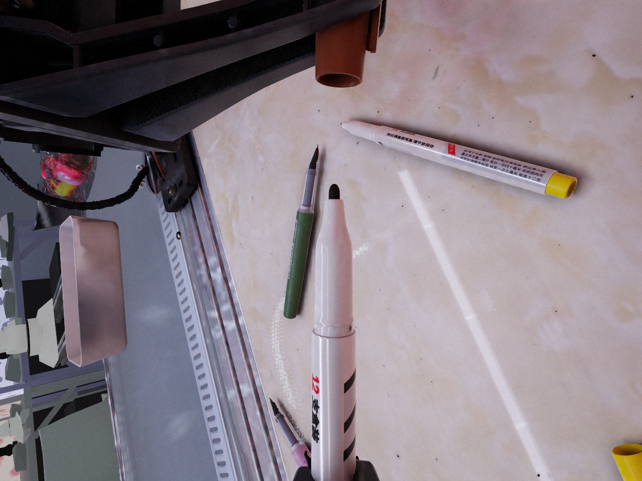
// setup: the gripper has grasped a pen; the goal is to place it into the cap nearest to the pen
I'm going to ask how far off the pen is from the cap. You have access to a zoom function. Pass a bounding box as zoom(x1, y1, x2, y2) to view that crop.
zoom(160, 0, 510, 350)
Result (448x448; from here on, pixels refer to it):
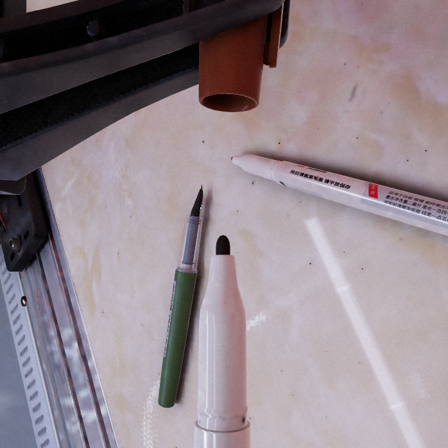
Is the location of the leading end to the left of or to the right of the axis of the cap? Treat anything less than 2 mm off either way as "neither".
neither
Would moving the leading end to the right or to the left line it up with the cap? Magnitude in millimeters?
0 mm
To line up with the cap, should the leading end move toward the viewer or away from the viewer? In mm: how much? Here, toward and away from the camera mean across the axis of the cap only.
5 mm away
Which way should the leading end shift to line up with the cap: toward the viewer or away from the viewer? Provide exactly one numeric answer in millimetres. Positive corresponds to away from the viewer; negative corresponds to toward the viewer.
5
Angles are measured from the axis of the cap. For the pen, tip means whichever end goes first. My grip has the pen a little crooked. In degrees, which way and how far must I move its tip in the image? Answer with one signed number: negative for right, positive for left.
-3°
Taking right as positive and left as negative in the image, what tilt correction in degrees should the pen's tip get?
3°
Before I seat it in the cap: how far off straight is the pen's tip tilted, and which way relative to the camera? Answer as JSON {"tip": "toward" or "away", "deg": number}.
{"tip": "away", "deg": 2}
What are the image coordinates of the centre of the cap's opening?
(228, 103)
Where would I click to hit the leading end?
(223, 235)
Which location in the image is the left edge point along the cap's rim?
(202, 102)
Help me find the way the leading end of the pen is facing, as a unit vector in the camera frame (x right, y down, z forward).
[0.00, -1.00, -0.08]
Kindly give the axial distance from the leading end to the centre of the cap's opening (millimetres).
23
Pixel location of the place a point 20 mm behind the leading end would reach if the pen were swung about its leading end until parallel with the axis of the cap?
(216, 350)
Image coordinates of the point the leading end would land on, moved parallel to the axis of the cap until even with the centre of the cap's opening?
(231, 93)
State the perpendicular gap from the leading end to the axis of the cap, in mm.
5
